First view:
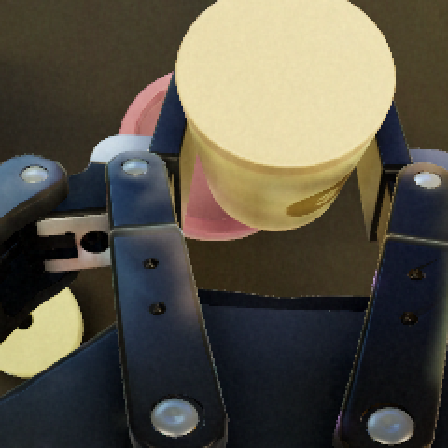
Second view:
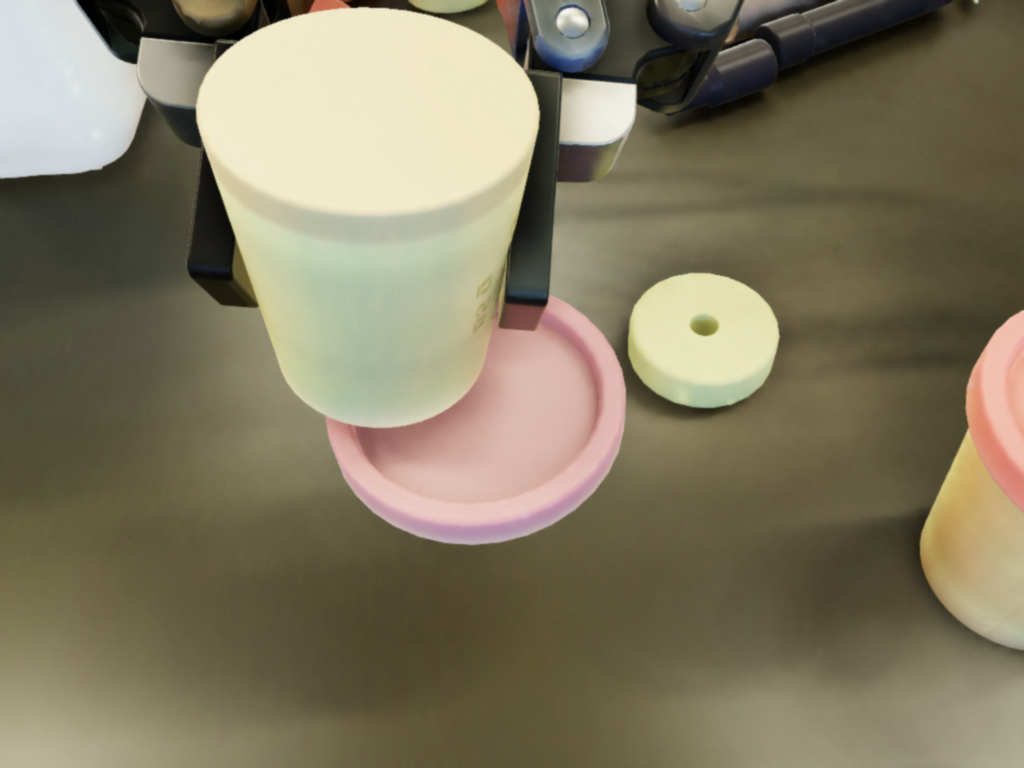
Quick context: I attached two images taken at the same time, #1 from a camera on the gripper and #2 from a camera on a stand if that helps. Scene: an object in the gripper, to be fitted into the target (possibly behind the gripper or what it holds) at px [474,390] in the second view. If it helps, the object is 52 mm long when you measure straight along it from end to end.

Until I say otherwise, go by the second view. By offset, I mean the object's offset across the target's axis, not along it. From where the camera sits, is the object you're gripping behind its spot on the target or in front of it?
Behind
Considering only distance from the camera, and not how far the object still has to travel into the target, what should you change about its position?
Move it closer to the camera
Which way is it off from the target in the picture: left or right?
Left
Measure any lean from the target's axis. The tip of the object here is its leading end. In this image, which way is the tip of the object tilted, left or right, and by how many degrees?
Left, 7.6 degrees
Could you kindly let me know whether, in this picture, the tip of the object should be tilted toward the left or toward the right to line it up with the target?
The tip should be tilted toward the right.
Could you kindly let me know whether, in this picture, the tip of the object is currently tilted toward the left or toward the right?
The tip is tilted toward the left.
